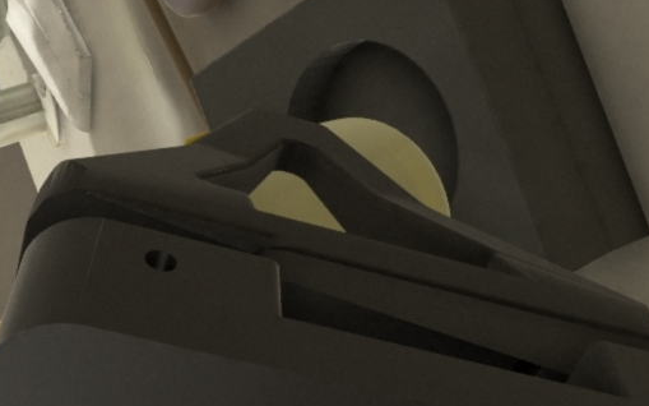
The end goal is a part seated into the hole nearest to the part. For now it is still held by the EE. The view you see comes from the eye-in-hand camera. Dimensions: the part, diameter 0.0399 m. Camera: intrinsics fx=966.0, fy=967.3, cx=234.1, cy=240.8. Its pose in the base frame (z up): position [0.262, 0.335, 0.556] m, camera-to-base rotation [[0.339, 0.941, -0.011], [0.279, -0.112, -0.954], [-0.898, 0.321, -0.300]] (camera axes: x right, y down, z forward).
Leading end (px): [367, 215]
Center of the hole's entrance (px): [365, 150]
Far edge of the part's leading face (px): [297, 237]
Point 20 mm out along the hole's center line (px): [299, 170]
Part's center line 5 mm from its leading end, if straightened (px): [351, 221]
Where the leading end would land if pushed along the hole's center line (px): [385, 208]
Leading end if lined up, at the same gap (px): [346, 156]
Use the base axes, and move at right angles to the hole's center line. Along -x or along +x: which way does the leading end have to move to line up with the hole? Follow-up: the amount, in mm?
-x, 13 mm
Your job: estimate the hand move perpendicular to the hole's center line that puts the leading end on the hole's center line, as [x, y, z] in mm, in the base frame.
[-12.6, 0.1, -0.1]
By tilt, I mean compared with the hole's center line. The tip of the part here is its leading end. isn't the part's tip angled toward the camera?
no
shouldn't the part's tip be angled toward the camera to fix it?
yes
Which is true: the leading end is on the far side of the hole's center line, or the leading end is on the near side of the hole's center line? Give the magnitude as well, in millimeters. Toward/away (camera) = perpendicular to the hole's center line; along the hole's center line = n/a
0 mm
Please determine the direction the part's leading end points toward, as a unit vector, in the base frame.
[0.01, -0.46, -0.89]
